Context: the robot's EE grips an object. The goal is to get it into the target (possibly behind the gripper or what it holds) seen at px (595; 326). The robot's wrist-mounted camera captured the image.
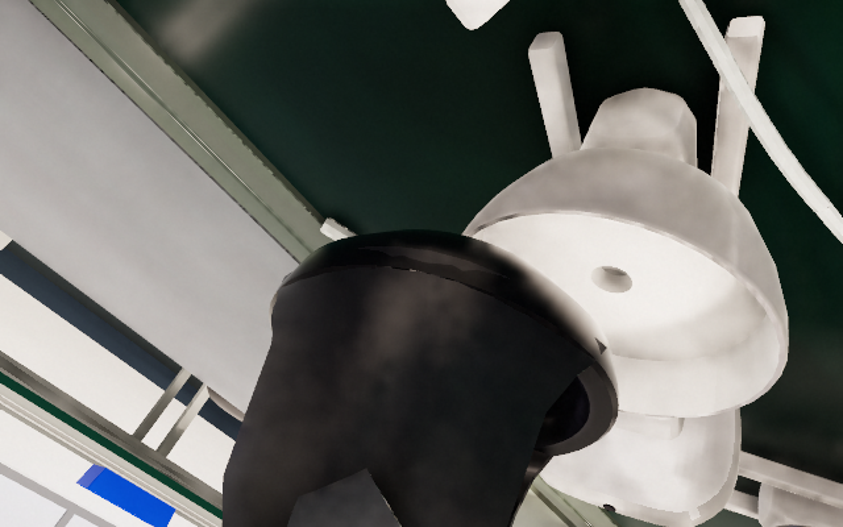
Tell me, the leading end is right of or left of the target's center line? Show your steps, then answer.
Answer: Leading end at (454, 312), target at (595, 326)
Gap along the axis ≈ 17.1 mm
Pushed straight in, it lands at (477, 264)
Its miss has a component of 132.6 px left
Scale that way ≈ 3.67 px/mm
Offset = 132.6 / 3.67 = 36.1 mm
Answer: left
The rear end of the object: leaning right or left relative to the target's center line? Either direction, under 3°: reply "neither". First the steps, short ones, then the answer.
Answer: Leading end at (454, 312)
50 mm back along its center line: (393, 503)
If it were straight, that would be at (367, 493)
The difference has a component of 28.0 px right
At about 4.65 px/mm, that's 28.0 / 4.65 = 6.0 mm
Its rear end leans asin(6.0 / 50) = 7° that way, so its leading end points left
Answer: right
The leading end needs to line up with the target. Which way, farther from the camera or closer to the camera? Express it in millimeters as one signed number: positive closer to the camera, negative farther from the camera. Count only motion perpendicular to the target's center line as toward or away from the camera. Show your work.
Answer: Leading end at (454, 312), target at (595, 326)
Gap along the axis ≈ 17.1 mm
Pushed straight in, it lands at (477, 264)
Its miss has a component of 14.7 px closer to the camera
Scale that way ≈ 2.06 px/mm
Offset = 14.7 / 2.06 = 7.1 mm
Answer: -7.1
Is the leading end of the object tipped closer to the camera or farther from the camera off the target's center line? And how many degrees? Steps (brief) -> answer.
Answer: If it were straight, the object would be seen about 60° from end-on
It's seen about 58° from end-on
Its rear end leans 60 - 58 = 2° closer to the camera, so its leading end points farther from the camera
Answer: farther, 2°
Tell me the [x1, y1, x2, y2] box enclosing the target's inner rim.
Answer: [451, 213, 778, 410]
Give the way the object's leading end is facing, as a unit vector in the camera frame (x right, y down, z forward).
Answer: [0.29, -0.76, 0.58]
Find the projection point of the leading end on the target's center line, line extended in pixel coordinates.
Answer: (579, 378)
